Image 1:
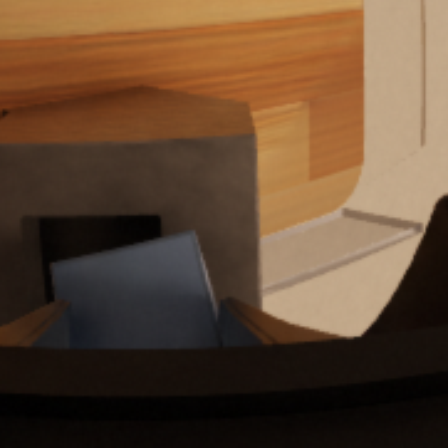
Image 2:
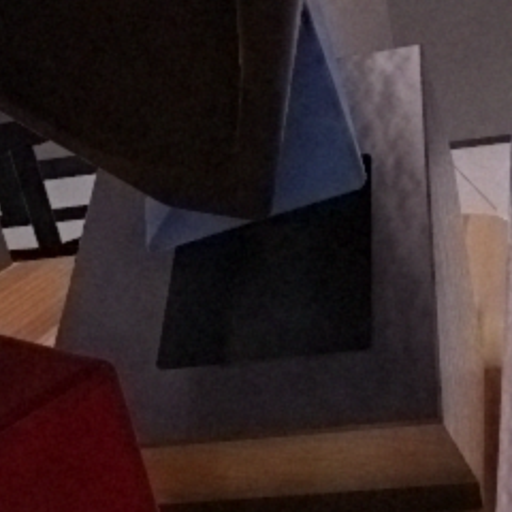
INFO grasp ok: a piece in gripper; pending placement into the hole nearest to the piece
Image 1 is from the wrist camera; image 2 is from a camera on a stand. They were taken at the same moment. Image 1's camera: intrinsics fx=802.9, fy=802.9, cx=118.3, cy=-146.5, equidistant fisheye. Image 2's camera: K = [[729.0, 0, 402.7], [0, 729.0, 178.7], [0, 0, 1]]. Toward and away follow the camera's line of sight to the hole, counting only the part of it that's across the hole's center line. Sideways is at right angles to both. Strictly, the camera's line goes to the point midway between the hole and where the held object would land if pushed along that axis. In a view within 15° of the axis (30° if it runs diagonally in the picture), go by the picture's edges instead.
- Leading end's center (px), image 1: [140, 306]
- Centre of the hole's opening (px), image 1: [94, 277]
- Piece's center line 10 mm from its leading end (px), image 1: [139, 328]
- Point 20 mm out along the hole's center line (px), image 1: [79, 316]
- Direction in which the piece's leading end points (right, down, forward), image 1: [0.05, 0.11, 0.99]
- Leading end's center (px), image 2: [248, 135]
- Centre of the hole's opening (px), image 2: [269, 255]
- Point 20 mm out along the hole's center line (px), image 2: [209, 179]
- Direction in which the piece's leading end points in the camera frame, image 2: [0.19, 0.58, 0.79]
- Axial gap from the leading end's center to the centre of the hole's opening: 13.2 mm
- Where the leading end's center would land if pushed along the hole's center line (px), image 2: [281, 187]
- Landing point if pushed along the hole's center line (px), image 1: [145, 281]
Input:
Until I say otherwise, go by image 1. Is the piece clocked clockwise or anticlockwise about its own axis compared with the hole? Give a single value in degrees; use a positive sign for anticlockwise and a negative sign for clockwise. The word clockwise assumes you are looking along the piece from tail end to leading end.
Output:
12
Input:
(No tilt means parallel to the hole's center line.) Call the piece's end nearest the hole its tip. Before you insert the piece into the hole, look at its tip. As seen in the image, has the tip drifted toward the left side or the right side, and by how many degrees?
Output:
The left side, 3 degrees
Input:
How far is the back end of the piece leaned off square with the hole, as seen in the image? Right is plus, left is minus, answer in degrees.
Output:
3°
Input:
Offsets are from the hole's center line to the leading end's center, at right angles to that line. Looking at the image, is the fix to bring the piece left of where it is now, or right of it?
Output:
The fix is to bring it left.
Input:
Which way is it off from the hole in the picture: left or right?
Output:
Right
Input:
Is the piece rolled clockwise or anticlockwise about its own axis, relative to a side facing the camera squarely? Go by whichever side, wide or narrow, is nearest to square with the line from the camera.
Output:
Anticlockwise
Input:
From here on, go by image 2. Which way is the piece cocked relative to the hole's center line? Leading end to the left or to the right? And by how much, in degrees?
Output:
Left, 2 degrees
